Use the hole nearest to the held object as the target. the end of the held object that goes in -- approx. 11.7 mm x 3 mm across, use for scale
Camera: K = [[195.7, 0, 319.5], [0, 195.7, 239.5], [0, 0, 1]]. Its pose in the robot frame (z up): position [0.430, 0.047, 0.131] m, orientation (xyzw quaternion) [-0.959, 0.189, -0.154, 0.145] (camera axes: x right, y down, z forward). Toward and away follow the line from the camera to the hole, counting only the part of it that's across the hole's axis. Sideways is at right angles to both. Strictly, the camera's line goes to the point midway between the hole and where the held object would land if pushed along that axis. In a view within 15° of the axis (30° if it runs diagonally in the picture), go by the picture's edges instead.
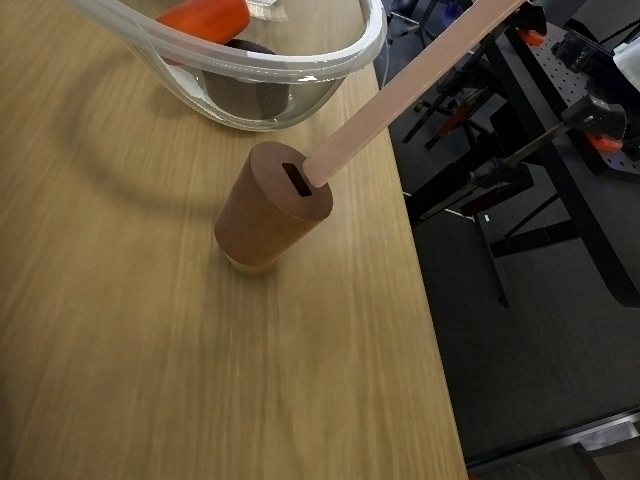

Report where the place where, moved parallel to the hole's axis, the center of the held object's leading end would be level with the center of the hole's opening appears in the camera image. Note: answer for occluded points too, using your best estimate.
(303, 184)
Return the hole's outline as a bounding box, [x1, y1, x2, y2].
[280, 162, 313, 197]
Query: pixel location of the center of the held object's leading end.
(308, 178)
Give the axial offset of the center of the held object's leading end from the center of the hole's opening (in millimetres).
3.8
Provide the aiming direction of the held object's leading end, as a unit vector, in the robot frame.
[-0.59, -0.01, -0.81]
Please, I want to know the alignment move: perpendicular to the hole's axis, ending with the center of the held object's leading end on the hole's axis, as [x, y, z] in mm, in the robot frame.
[-1.9, 2.1, 0.9]
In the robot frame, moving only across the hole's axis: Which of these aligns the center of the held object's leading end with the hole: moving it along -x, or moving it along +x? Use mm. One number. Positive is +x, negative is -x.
-1.9
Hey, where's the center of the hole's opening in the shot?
(297, 179)
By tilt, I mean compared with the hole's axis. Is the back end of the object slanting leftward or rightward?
It slants rightward.
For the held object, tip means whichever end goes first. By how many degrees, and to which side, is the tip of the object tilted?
5.5° to the left
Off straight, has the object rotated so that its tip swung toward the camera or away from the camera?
Toward the camera
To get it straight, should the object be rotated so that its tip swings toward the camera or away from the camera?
Away from the camera
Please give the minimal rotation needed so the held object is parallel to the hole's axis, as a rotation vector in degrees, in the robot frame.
[0, -10, 0]
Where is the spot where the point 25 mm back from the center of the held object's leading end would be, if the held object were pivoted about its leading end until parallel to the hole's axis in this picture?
(354, 125)
